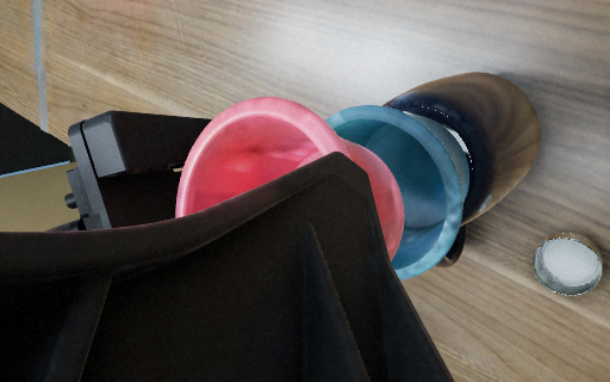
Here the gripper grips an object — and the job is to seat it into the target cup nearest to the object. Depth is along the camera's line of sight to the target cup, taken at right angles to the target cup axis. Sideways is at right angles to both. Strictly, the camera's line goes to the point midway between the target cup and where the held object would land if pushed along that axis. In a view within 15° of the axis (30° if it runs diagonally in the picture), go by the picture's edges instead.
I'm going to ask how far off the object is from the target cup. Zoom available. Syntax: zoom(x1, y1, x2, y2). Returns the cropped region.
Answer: zoom(210, 0, 540, 330)
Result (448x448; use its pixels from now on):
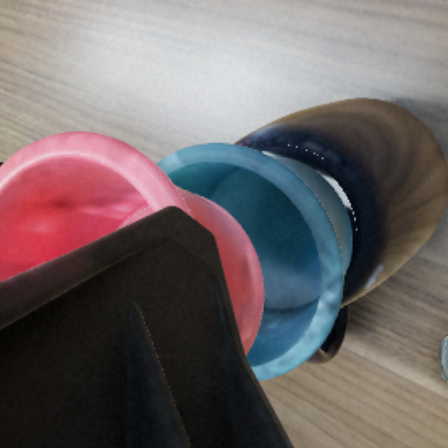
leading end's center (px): (174,291)
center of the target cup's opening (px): (216,268)
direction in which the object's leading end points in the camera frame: [0.59, 0.00, 0.81]
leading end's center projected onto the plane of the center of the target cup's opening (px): (223,264)
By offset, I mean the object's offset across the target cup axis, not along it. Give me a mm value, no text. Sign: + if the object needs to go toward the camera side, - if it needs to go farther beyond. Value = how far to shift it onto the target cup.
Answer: -3
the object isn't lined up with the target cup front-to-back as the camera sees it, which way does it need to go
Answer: back, away from the camera
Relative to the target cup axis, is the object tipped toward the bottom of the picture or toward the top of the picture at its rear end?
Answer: up
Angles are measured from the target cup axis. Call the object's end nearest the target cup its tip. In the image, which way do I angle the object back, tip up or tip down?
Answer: Tip up
